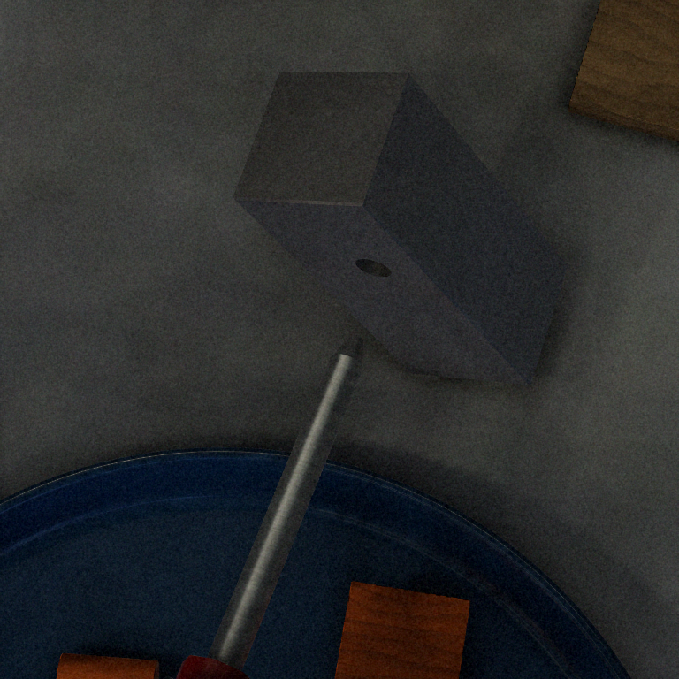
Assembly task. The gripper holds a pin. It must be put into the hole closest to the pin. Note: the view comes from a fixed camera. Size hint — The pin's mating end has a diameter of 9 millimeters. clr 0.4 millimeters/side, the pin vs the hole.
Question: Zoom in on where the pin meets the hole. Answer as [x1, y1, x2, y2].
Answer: [230, 180, 450, 400]
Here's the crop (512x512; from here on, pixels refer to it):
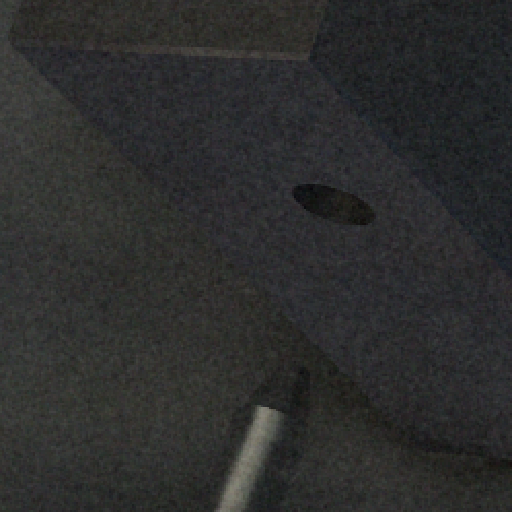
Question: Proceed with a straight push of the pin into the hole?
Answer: No. Tilt the pin's rear end 3 deg to the right and 6 deg away from the viewer, pivoting on its leading end. Move the pin 1.9 mm to the left and 1.0 mm away from the viewer. Then slide it straight in.
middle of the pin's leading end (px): (295, 368)
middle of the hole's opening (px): (333, 204)
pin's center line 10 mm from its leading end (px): (264, 444)
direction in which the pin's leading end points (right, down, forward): [0.34, -0.83, 0.44]
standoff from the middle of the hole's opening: 20.3 mm
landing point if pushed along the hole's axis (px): (350, 206)
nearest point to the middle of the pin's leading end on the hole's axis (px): (278, 365)
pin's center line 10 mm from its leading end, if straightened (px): (268, 449)
